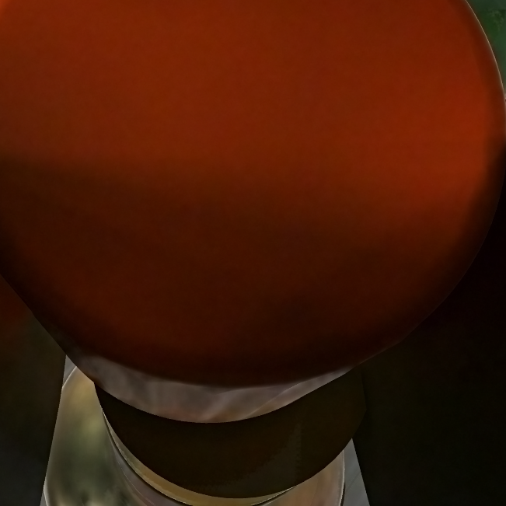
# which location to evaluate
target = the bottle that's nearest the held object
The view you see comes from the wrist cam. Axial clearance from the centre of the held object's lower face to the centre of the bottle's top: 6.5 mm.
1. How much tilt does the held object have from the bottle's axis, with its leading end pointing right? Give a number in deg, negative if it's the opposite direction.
-1

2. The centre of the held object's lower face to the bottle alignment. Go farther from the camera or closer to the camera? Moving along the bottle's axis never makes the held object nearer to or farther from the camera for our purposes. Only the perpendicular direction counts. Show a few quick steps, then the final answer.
Leading end at [205, 239], bottle at [231, 346]
Gap along the axis ≈ 6.5 mm
Pushed straight on, it lands at [201, 270]
Its miss has a component of 66.8 px farther from the camera
Scale that way ≈ 13.17 px/mm
Offset = 66.8 / 13.17 = 5.1 mm
=> Closer

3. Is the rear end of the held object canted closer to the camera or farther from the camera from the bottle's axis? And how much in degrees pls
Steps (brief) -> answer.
Leading end at [205, 239]
20 mm back along its center line: [229, 111]
If it were straight, that would be at [226, 76]
The difference has a component of 32.4 px closer to the camera
At about 19.8 px/mm, that's 32.4 / 19.8 = 1.6 mm
Its rear end leans asin(1.6 / 20) = 5° that way, so its leading end points farther from the camera
=> Closer, 5°

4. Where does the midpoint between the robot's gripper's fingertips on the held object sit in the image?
[185, 215]

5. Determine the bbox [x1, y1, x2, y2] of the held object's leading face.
[30, 82, 380, 422]

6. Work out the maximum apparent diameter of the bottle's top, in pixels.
290 px

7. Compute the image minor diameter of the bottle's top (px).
277 px

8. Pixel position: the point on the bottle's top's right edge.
[375, 378]

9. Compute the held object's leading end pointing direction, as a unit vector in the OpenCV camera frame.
[0.00, 0.33, 0.94]

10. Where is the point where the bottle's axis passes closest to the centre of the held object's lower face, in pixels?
[239, 322]
